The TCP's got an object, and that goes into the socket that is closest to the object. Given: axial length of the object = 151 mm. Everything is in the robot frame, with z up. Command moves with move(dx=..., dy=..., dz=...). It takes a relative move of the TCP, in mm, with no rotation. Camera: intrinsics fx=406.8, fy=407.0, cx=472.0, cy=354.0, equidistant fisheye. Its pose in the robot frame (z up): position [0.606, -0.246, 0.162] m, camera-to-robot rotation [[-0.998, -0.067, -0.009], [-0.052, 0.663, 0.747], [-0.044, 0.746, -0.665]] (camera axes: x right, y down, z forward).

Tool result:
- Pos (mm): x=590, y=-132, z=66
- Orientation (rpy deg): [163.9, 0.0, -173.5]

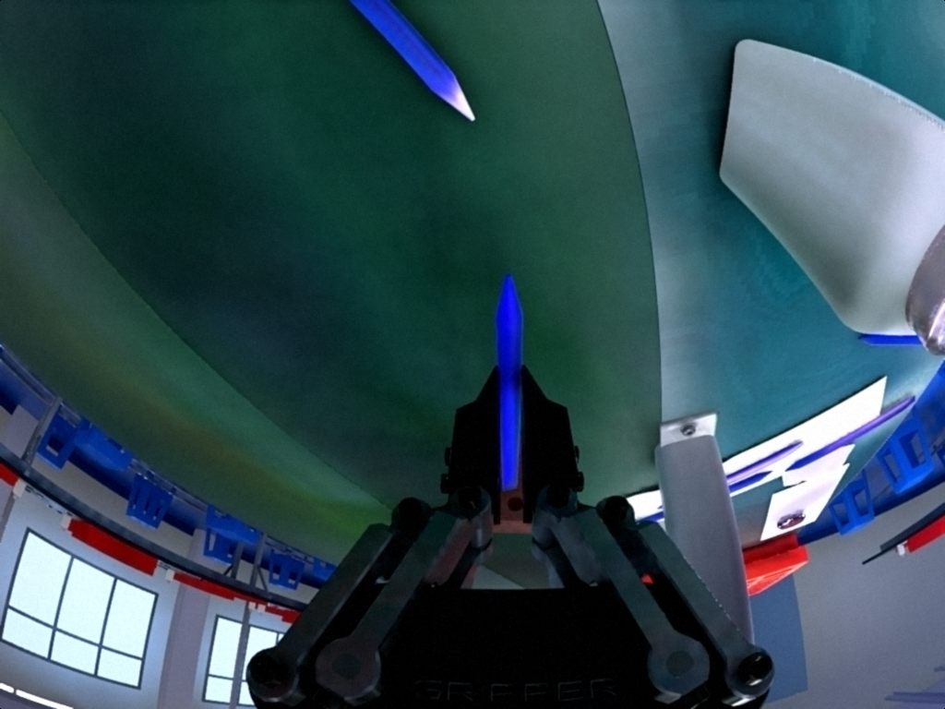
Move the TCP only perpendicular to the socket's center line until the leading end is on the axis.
move(dx=-4, dy=0, dz=6)
